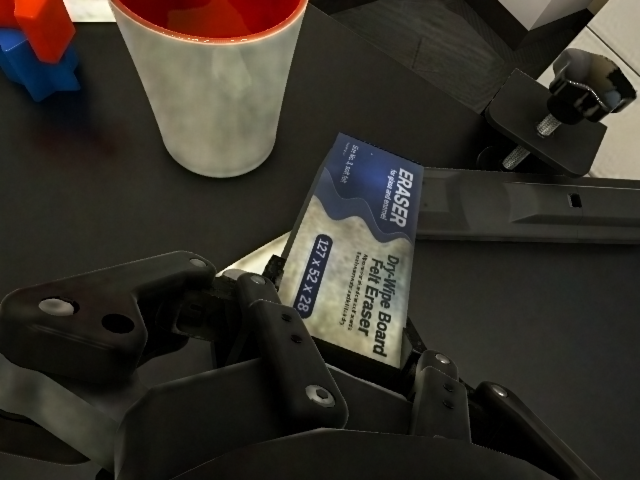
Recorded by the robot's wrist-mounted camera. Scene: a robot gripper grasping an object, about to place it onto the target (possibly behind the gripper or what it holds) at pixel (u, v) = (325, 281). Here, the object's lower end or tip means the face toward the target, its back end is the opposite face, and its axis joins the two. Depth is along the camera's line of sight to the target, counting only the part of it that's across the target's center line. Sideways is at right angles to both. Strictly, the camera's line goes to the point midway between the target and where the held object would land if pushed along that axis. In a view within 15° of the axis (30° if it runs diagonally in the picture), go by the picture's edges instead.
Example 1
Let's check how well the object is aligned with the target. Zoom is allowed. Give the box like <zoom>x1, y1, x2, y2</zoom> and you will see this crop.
<zoom>160, 40, 520, 400</zoom>
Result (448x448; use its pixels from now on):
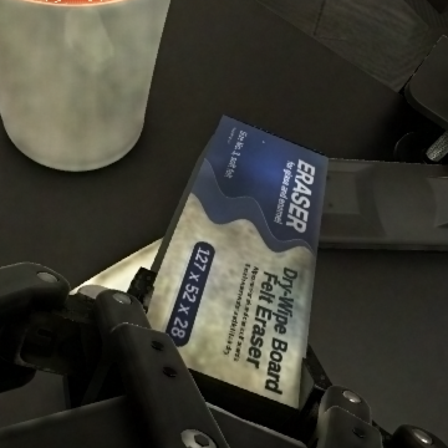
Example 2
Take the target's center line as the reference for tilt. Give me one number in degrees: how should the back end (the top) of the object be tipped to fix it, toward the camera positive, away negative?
+16°
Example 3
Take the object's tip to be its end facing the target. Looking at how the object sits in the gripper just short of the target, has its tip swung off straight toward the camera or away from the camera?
Its tip has swung 16° toward the camera.
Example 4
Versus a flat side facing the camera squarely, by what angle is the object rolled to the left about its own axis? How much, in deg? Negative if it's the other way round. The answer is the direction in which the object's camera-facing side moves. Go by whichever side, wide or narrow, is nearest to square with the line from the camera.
-9
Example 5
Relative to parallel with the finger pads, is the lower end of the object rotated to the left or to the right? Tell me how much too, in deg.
Right, 3°
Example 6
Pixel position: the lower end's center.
[221, 273]
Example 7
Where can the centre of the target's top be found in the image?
[206, 300]
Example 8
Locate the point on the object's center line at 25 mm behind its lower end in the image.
[243, 233]
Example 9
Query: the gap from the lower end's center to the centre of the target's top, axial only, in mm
33.1 mm
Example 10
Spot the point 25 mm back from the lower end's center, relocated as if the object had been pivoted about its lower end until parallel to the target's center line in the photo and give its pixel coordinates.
[236, 247]
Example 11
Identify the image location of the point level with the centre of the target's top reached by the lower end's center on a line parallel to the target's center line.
[206, 299]
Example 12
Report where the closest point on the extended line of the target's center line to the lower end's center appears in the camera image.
[221, 274]
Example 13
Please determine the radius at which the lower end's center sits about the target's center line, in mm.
0.5 mm
